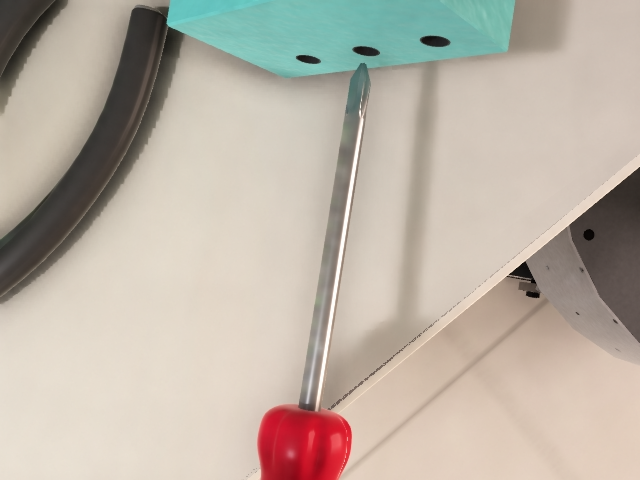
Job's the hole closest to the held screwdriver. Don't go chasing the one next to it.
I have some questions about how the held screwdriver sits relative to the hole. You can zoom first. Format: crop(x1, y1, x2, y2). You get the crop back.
crop(260, 0, 430, 170)
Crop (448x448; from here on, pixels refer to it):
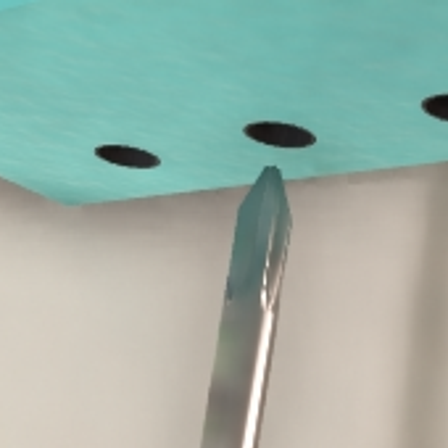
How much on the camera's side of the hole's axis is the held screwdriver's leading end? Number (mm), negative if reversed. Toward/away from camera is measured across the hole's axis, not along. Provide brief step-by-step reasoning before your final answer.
Leading end at x=272, y=167, hole at x=279, y=135
Gap along the axis ≈ 4.1 mm
Pushed straight in, it lands at x=279, y=128
Its miss has a component of 6.3 px toward the camera
Scale that way ≈ 3.29 px/mm
Offset = 6.3 / 3.29 = 1.9 mm
Answer: 1.9
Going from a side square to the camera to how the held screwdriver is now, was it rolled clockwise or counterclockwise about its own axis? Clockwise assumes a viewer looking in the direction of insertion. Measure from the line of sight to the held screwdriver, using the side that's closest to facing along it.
counterclockwise
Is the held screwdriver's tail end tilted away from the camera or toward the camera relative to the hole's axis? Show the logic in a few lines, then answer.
If it were straight, the held screwdriver would be seen about 72° from end-on
It's seen about 67° from end-on
Its tail end leans 72 - 67 = 5° toward the camera, so its leading end points away from the camera
Answer: toward
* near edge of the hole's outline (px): x=281, y=123
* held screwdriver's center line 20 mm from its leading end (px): x=243, y=355
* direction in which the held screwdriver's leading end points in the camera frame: [0.16, -0.98, 0.12]
